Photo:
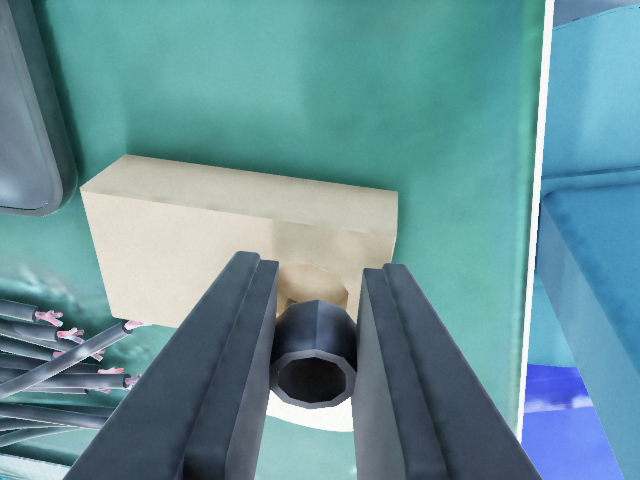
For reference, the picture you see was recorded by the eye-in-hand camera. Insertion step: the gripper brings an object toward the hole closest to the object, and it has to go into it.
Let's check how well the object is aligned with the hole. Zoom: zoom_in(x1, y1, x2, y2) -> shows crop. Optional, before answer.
zoom_in(190, 190, 440, 440)
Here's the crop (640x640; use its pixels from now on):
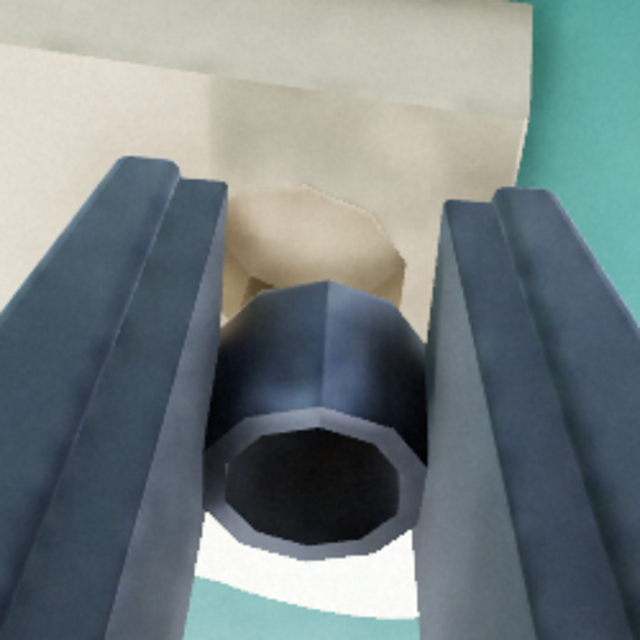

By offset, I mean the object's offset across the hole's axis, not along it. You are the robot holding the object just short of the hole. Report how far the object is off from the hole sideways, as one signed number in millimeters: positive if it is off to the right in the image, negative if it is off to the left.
+3.1 mm

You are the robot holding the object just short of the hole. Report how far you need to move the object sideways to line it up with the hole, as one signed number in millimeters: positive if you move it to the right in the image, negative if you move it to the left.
-3.1 mm

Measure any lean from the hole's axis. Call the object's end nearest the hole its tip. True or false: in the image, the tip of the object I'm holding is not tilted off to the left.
False

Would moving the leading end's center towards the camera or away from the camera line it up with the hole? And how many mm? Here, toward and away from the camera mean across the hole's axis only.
away, 3.1 mm

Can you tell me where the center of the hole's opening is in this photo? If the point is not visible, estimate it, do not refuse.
(299, 272)

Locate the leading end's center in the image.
(320, 359)

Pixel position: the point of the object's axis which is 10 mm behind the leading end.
(313, 479)

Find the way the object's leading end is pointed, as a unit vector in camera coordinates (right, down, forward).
[0.03, -0.56, 0.83]

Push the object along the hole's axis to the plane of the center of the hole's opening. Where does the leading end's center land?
(345, 253)
